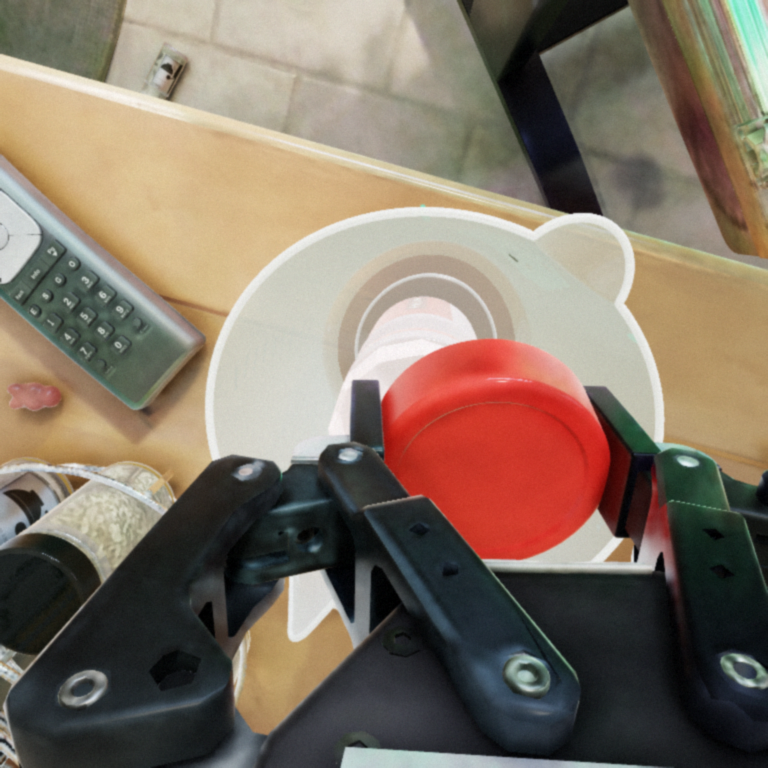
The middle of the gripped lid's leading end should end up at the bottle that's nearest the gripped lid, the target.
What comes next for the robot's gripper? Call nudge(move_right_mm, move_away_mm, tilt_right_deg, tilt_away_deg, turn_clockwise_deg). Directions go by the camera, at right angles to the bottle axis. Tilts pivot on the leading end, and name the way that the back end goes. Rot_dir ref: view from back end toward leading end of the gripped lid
nudge(-17.5, 3.2, -1, -16, 0)

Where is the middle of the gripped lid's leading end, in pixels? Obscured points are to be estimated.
(481, 434)

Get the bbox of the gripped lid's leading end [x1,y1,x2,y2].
[374, 338, 591, 515]

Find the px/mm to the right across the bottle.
3.6

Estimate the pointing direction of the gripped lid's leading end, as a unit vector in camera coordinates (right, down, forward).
[0.01, -0.50, 0.86]

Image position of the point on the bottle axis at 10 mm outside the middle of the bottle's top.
(414, 448)

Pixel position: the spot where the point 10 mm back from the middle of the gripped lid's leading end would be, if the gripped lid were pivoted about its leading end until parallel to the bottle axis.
(485, 447)

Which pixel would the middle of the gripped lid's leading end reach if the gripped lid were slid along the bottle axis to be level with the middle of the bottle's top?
(477, 418)

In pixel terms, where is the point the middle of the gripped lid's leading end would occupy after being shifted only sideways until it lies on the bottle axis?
(414, 452)

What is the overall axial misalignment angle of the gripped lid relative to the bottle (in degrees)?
16.2°
